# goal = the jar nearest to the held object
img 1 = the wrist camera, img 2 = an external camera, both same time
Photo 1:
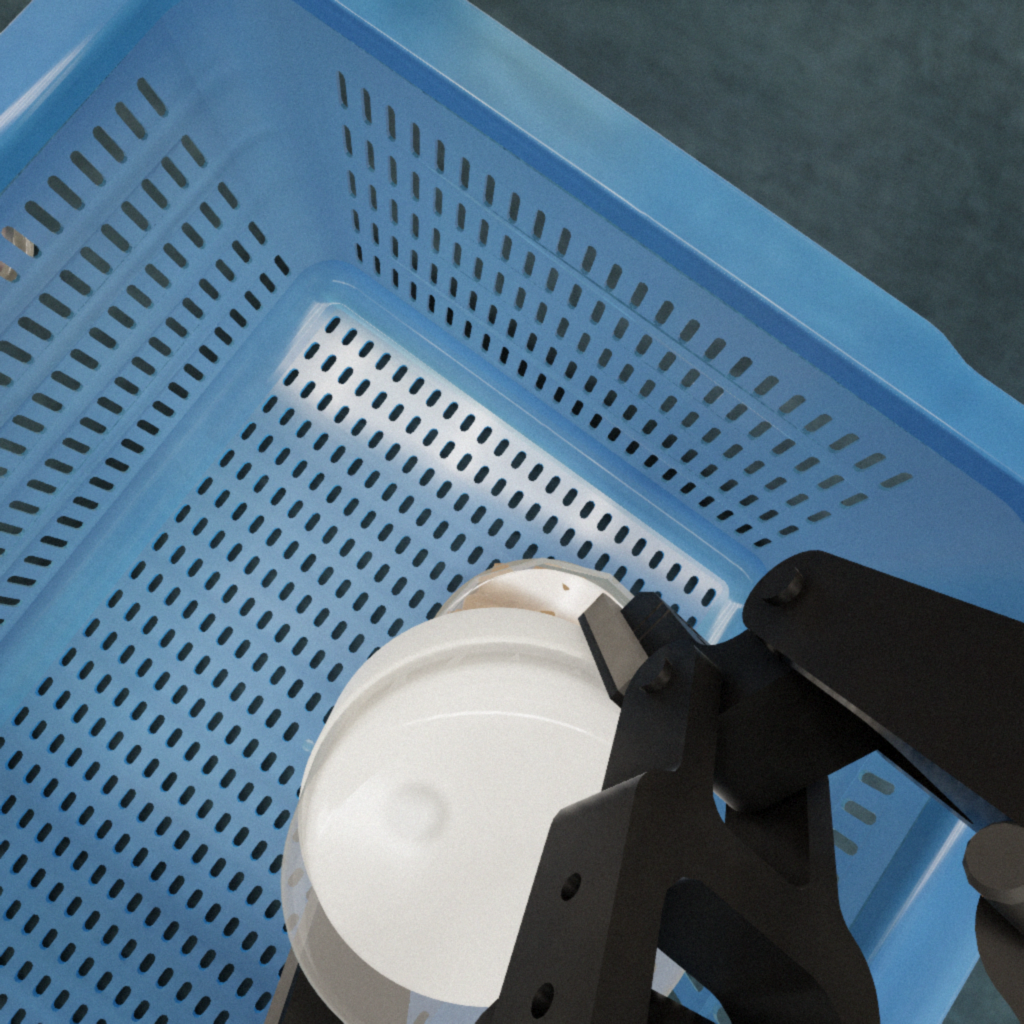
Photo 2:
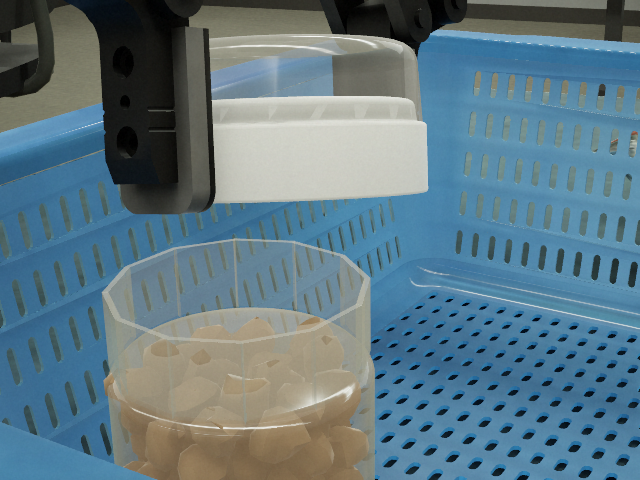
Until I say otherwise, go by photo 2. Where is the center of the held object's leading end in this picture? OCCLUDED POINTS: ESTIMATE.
(283, 195)

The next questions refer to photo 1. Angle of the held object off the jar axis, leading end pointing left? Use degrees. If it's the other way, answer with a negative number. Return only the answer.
-0.2

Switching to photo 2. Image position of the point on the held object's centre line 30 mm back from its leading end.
(278, 68)

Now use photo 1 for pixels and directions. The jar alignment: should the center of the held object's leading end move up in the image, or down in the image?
up

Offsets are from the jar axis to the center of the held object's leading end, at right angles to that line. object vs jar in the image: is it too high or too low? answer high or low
low

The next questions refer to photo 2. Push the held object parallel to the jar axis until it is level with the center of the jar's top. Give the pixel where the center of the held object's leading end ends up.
(285, 263)

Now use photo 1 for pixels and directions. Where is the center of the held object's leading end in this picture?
(496, 774)

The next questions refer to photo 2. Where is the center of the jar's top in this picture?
(237, 284)

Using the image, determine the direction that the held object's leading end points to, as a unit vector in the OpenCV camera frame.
[0.03, 1.00, 0.08]

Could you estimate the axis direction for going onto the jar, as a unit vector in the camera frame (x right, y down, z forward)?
[0.02, 0.94, 0.35]

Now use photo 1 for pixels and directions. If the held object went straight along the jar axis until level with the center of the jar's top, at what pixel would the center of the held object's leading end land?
(495, 752)

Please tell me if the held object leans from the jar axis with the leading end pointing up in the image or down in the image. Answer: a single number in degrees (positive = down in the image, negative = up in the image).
-16.0

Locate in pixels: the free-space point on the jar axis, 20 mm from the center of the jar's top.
(555, 712)

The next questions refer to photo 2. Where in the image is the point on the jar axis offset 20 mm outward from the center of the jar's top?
(233, 202)

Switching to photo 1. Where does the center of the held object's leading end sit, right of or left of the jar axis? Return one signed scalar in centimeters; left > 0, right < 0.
1.2

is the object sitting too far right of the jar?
no

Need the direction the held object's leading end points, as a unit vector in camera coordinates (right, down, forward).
[-0.03, -0.17, 0.99]

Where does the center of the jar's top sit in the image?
(546, 695)

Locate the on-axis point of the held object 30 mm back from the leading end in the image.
(498, 884)

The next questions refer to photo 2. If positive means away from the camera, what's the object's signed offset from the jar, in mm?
+12 mm
